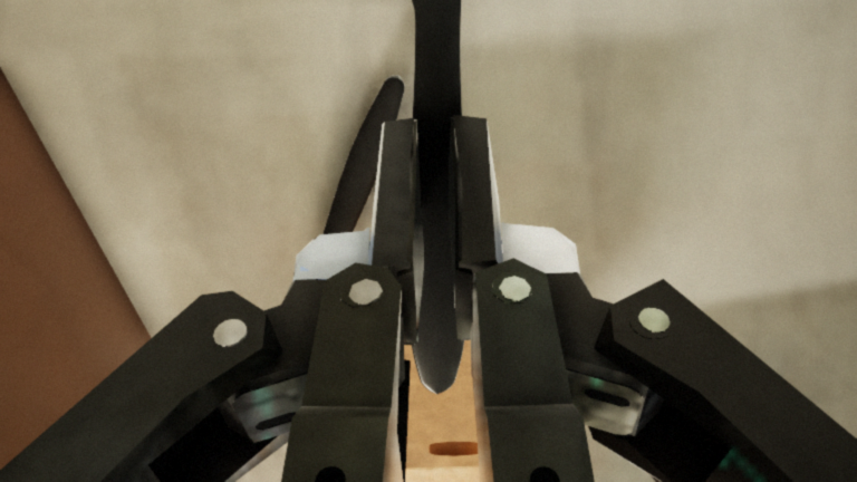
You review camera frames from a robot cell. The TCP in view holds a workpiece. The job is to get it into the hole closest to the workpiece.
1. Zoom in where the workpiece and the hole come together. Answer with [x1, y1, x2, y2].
[260, 182, 560, 482]
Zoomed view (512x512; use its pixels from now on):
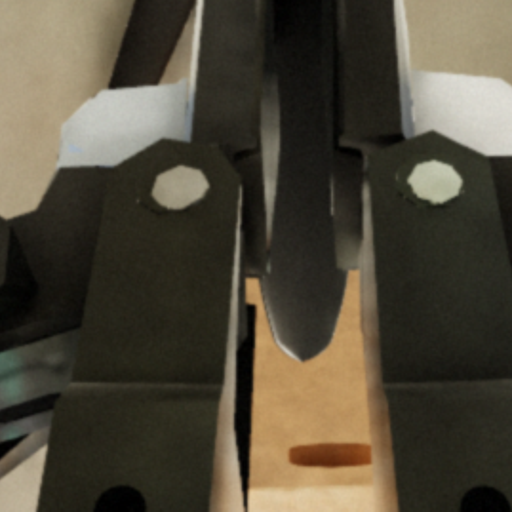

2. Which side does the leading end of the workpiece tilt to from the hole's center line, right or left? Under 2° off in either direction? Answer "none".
none

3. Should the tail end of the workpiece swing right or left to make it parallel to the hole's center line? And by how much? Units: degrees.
left, 1°

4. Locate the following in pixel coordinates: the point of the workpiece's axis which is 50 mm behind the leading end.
[299, 59]

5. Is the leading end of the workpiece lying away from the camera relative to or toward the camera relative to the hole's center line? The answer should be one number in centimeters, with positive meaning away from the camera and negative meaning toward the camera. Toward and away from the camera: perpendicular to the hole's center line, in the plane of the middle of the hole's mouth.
-0.80

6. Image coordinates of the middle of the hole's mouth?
[334, 455]

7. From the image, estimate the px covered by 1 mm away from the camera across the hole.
4.8

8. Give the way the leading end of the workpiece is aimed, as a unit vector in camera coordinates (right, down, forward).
[0.02, 0.84, 0.55]

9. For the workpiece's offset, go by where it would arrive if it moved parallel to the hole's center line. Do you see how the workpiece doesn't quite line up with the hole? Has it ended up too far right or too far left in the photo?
It's ended up too far left.

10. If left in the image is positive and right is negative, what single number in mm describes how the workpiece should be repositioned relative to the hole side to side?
-4.3 mm

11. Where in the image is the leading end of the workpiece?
[303, 355]
